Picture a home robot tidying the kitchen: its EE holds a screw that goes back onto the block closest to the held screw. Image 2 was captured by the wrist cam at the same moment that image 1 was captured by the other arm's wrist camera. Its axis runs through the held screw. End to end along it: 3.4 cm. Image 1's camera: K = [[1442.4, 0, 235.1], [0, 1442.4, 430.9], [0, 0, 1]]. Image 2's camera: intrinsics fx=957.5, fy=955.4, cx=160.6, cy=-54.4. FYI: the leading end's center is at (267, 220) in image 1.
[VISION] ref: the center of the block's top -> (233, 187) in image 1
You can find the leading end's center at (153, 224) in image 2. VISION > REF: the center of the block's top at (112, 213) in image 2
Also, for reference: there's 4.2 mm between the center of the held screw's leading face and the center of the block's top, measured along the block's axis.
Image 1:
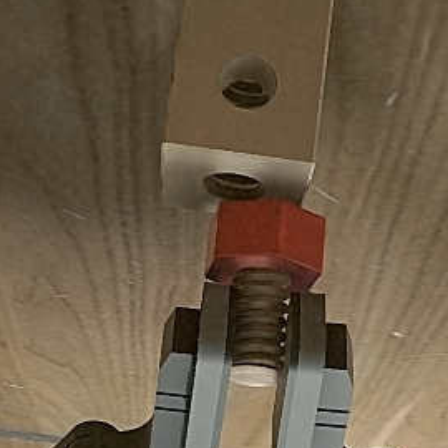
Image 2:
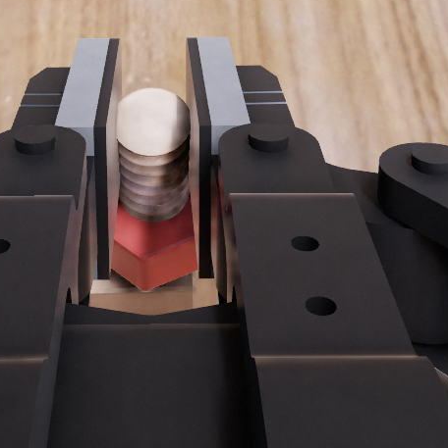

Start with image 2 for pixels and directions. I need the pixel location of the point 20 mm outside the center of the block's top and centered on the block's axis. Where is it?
(104, 154)

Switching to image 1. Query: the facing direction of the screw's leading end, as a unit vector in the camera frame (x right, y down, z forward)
[0.09, -0.97, 0.24]

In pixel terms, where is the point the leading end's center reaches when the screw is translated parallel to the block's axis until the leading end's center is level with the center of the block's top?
(269, 201)

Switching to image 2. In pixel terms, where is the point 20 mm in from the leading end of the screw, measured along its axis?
(152, 165)

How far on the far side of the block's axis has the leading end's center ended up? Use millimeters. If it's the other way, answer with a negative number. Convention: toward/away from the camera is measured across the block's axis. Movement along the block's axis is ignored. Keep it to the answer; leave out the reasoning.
-5.4

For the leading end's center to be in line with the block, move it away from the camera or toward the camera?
away

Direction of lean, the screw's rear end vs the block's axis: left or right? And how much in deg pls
1 degree right

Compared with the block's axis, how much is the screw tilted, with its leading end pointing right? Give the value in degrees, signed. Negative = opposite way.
-1

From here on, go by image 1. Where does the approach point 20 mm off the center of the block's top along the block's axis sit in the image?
(222, 280)

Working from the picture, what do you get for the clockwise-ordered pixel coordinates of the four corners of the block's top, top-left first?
(160, 145), (315, 165), (299, 225), (158, 207)

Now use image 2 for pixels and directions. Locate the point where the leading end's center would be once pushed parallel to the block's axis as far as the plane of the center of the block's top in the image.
(154, 235)

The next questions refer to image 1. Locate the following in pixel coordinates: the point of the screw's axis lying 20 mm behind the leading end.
(259, 313)

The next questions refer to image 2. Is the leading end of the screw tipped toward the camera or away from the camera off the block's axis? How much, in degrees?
1 degree away

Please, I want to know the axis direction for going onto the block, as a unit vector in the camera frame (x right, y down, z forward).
[0.03, 0.70, 0.71]

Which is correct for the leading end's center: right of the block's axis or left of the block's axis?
right

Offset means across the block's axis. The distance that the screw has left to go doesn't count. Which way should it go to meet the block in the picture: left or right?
Left
